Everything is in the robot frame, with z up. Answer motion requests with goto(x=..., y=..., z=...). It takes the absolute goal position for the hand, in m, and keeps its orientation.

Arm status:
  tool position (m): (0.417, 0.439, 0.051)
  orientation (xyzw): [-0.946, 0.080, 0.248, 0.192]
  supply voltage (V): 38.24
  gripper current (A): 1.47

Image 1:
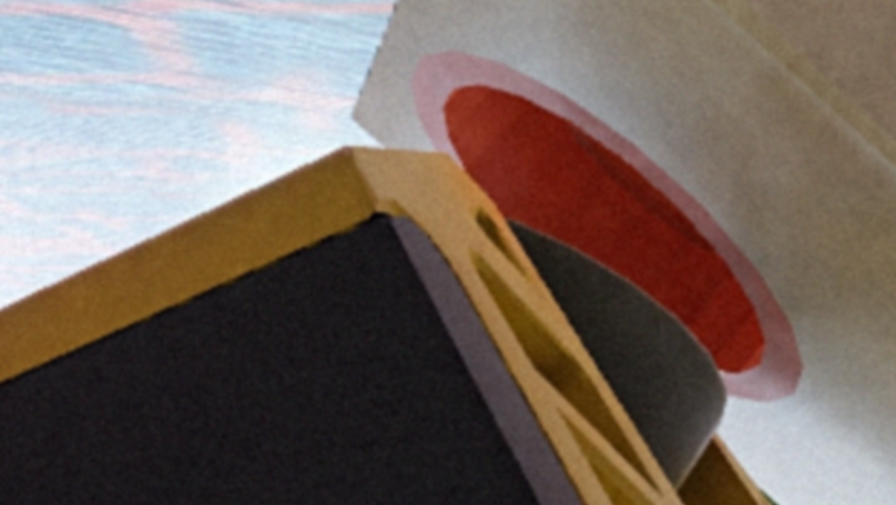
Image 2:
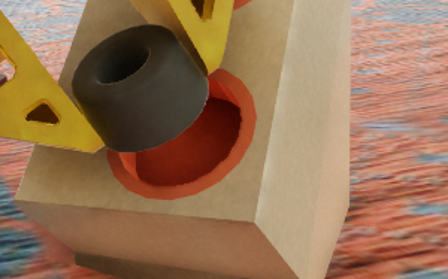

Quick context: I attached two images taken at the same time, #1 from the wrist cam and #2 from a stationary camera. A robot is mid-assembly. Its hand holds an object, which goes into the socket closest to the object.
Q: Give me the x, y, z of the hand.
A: (0.417, 0.439, 0.051)
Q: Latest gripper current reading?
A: 1.47 A
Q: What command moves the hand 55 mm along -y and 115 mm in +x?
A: goto(x=0.532, y=0.384, z=0.051)
